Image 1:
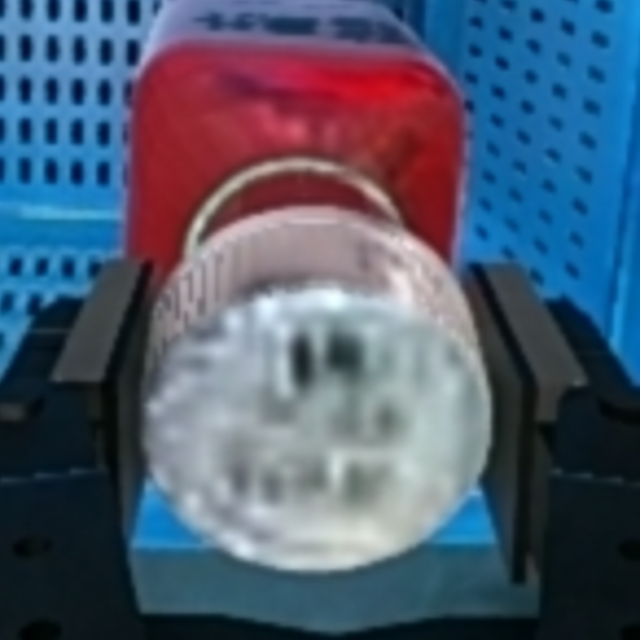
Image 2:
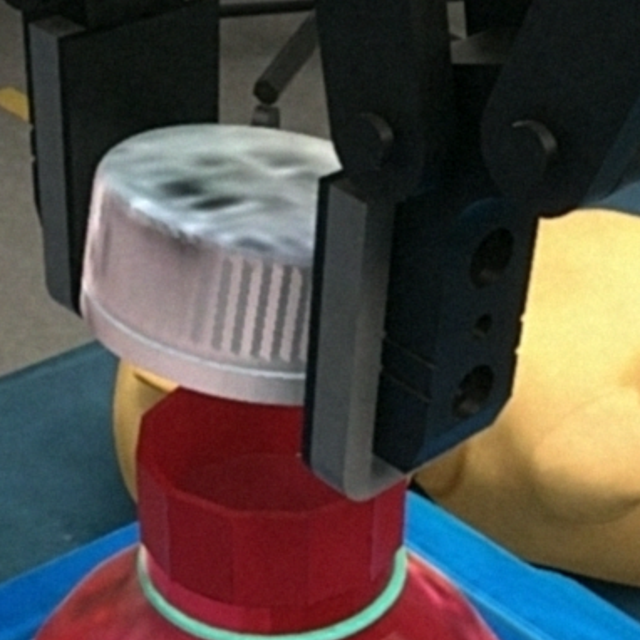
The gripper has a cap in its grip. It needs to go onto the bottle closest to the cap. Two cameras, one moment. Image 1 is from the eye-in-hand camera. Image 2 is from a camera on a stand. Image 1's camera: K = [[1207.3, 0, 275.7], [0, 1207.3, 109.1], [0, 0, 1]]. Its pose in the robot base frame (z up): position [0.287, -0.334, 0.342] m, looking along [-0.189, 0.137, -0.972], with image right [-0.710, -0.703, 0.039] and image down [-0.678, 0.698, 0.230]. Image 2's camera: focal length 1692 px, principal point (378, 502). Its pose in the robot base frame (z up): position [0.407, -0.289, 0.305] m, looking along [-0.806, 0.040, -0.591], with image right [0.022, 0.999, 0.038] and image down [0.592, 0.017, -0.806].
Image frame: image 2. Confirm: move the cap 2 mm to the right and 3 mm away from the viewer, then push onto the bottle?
Not yet. Swing the cap's rear end 8 degrees to the left and 5 degrees toward the viewer, pivoting on its leading end. Then make that move, and push it straight on.

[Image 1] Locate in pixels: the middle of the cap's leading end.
(311, 352)

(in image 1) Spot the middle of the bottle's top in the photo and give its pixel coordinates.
(305, 319)

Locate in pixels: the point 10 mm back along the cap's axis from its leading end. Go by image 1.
(313, 402)

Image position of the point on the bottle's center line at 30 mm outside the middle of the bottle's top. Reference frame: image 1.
(322, 424)

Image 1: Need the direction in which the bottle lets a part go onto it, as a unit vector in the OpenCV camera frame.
[-0.04, -0.23, 0.97]

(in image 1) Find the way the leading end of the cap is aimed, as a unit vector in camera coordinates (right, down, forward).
[0.00, -0.38, 0.93]

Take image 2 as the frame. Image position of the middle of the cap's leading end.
(254, 320)

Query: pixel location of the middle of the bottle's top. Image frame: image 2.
(273, 437)

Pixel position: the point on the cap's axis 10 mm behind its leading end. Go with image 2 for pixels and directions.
(266, 240)

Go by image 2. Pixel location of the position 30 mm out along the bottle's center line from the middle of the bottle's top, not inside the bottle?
(273, 219)

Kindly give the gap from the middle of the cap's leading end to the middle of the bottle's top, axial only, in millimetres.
18

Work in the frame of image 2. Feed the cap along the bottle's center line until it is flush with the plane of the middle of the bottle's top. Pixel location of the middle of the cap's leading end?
(255, 450)

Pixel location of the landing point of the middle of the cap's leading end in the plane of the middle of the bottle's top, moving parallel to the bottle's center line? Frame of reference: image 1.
(301, 295)

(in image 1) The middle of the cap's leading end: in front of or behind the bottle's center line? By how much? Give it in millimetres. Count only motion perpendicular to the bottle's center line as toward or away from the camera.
4 mm in front

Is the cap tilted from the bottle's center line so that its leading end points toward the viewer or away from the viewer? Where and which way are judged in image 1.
toward
